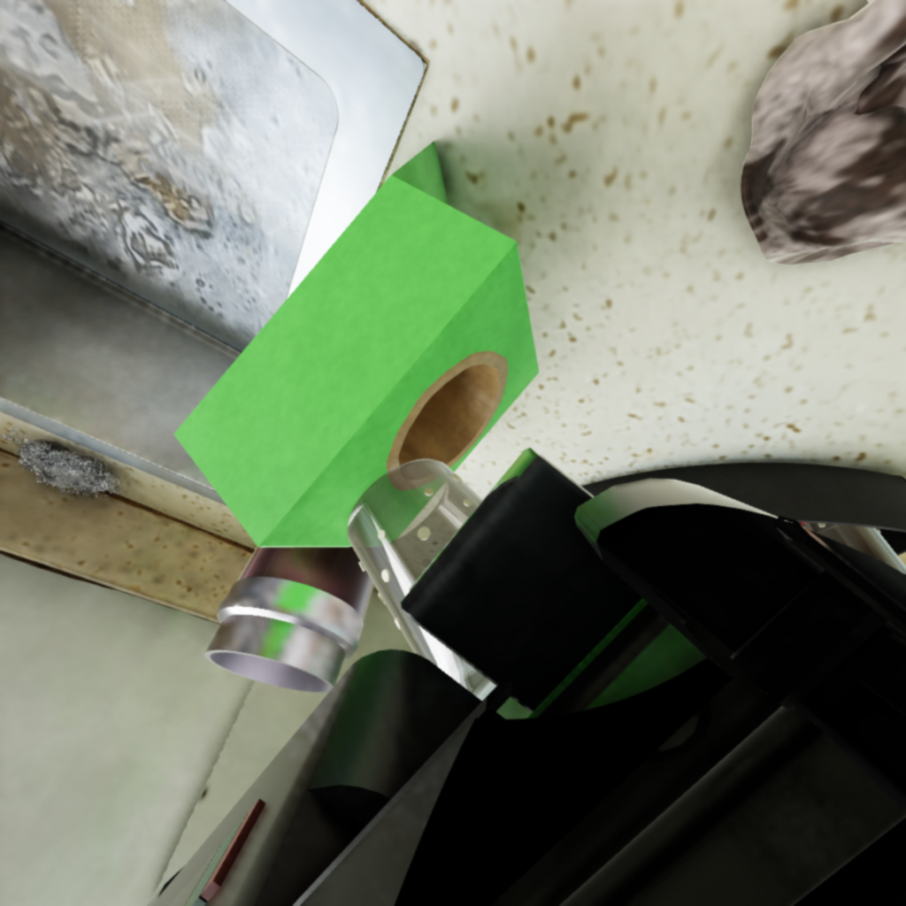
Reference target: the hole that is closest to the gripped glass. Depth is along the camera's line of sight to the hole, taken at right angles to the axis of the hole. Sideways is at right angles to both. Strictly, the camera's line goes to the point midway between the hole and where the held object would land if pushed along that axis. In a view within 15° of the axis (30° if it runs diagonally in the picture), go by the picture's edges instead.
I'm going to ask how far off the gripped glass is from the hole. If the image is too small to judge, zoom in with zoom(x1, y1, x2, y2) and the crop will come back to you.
zoom(100, 230, 580, 710)
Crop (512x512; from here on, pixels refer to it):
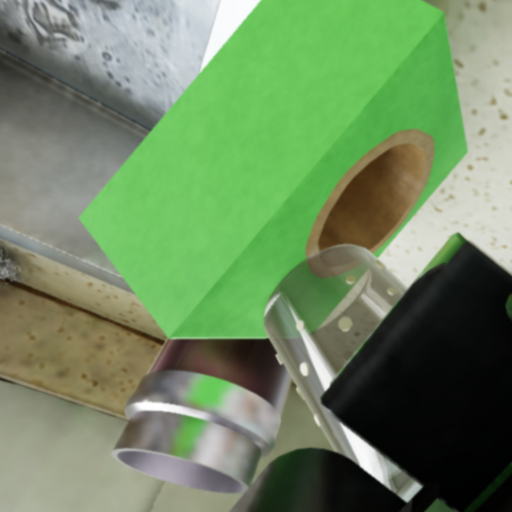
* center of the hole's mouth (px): [375, 208]
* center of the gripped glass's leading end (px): [321, 293]
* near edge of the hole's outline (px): [354, 176]
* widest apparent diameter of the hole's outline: 150 px
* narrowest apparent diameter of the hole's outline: 63 px
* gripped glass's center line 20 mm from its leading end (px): [355, 336]
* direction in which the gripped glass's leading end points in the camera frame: [-0.60, -0.59, 0.53]
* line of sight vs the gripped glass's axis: 58°
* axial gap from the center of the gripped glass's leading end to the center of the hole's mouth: 4.3 mm
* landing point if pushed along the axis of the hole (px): [312, 284]
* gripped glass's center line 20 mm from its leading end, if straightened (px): [362, 334]
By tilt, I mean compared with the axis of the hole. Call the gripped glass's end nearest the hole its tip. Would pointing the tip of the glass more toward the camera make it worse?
No
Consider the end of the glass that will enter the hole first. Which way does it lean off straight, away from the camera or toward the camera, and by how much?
Away from the camera, 11°
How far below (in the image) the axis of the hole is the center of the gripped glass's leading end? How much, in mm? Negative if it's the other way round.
33.2
